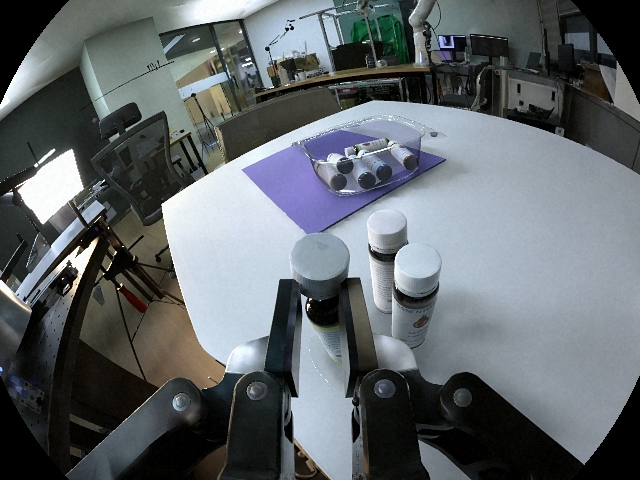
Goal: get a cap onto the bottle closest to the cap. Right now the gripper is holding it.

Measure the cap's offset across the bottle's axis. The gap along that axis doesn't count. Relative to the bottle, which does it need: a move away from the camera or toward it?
away
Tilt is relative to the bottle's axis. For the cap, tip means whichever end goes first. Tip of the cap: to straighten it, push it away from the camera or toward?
Toward
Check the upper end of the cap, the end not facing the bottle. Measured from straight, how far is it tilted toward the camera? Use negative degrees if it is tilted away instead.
12°
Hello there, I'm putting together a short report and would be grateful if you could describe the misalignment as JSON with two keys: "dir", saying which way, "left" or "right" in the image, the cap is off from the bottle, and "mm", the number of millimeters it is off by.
{"dir": "right", "mm": 0.9}
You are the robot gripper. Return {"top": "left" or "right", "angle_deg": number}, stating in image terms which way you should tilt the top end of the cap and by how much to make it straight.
{"top": "left", "angle_deg": 10}
